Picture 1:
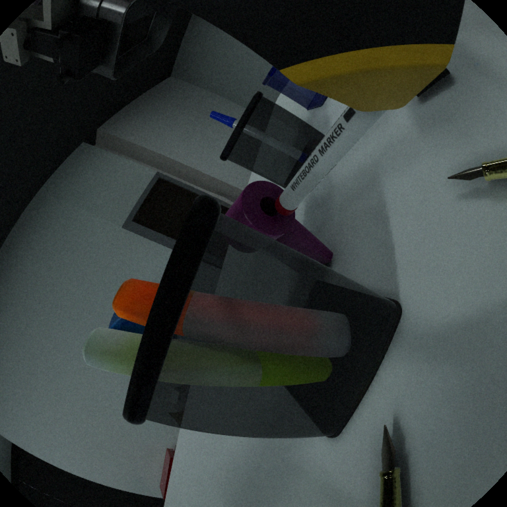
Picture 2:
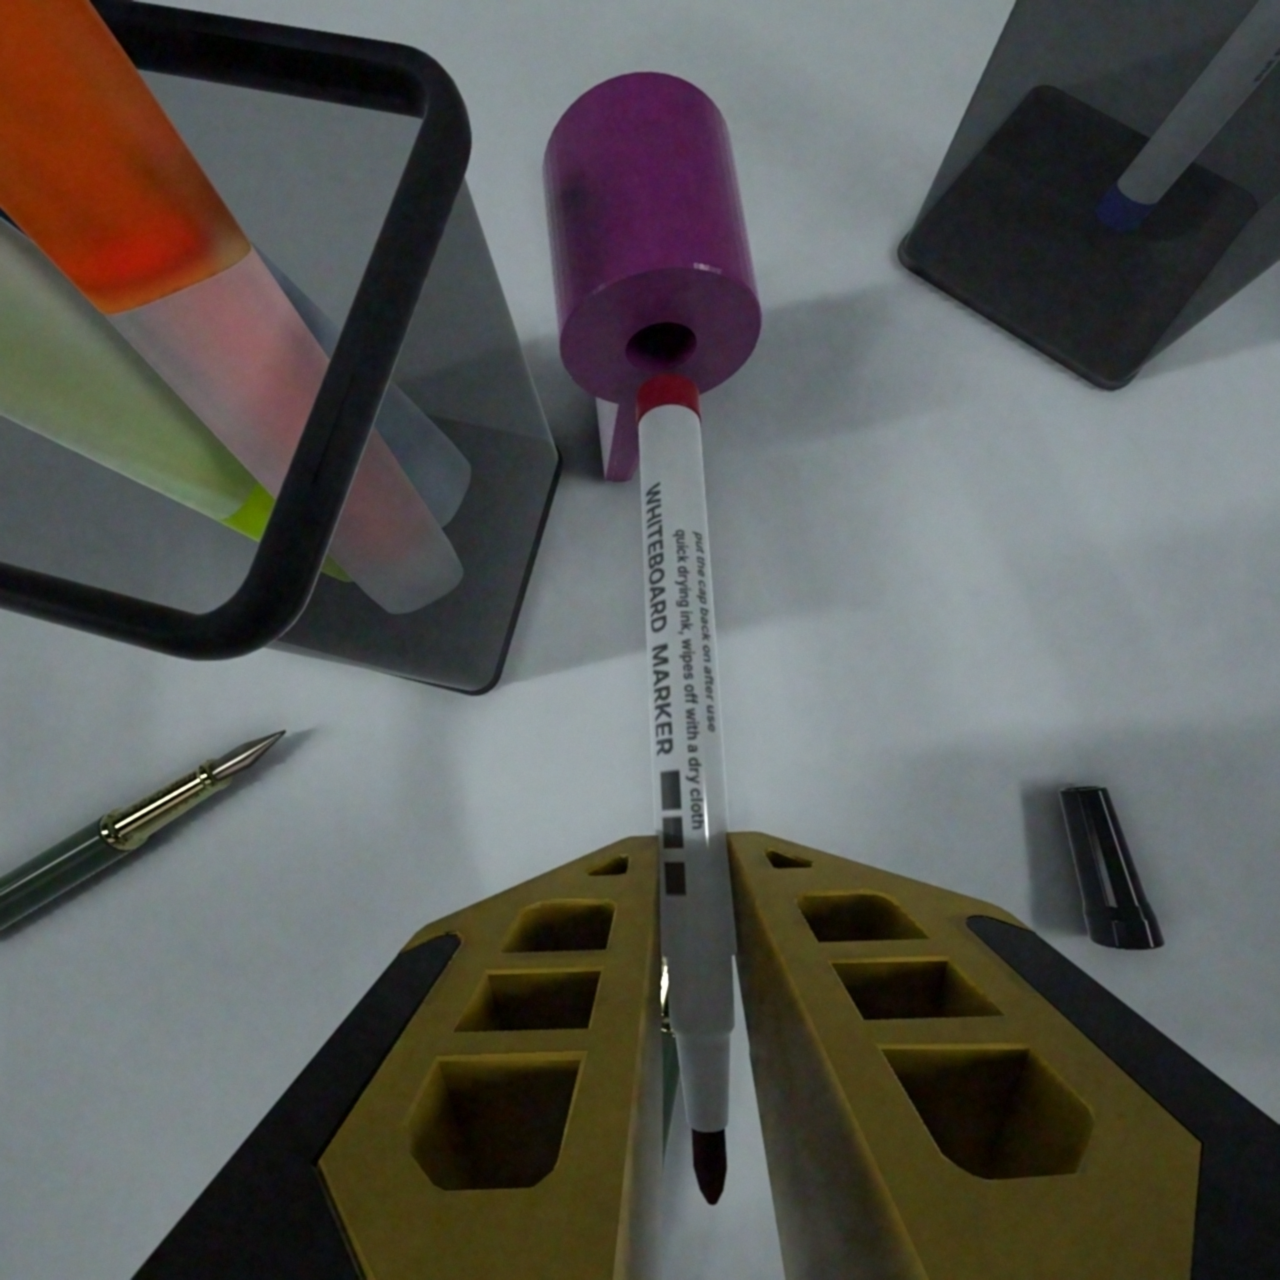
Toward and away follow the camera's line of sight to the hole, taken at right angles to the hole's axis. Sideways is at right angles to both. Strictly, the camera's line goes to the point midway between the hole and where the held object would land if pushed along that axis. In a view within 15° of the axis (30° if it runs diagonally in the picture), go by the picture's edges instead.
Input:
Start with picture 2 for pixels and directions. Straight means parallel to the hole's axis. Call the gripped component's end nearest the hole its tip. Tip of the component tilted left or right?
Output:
Right

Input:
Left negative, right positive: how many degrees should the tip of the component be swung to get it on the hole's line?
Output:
-4°

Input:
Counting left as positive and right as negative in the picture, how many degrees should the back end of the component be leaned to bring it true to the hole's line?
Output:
-4°

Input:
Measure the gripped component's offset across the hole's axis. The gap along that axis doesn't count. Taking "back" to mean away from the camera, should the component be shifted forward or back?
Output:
forward

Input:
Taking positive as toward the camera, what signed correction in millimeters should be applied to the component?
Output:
+7.1 mm

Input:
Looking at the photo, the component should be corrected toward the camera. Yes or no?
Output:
Yes

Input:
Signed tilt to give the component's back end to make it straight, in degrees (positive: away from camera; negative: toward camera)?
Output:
+10°

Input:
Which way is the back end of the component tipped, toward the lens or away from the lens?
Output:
Toward the lens

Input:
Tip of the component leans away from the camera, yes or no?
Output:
Yes
